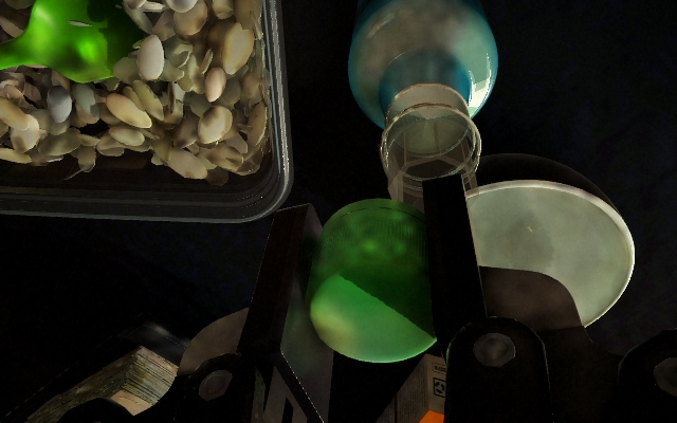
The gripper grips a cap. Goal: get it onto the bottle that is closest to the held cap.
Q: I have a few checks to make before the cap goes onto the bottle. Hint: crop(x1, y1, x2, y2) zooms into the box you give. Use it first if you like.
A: crop(210, 80, 550, 420)
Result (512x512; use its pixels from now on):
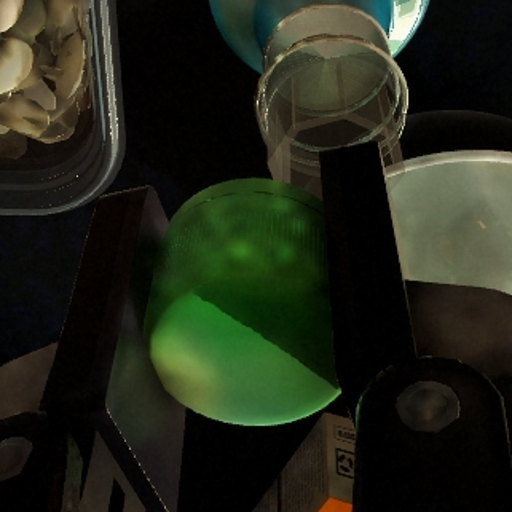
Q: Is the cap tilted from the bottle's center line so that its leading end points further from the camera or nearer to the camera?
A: Further
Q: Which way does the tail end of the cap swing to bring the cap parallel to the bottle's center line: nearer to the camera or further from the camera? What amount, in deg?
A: 5° further
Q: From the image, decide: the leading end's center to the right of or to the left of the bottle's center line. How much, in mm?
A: 12 mm left
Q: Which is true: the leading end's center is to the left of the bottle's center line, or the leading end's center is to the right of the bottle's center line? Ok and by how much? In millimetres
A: 12 mm left
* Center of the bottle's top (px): (336, 168)
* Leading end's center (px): (255, 256)
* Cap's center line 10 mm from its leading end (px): (252, 306)
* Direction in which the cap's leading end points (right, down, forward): [0.10, -0.55, 0.83]
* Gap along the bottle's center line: 21 mm
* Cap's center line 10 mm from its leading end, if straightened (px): (254, 311)
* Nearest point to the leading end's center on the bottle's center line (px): (345, 260)
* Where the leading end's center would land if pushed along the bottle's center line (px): (258, 165)
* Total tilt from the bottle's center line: 5°
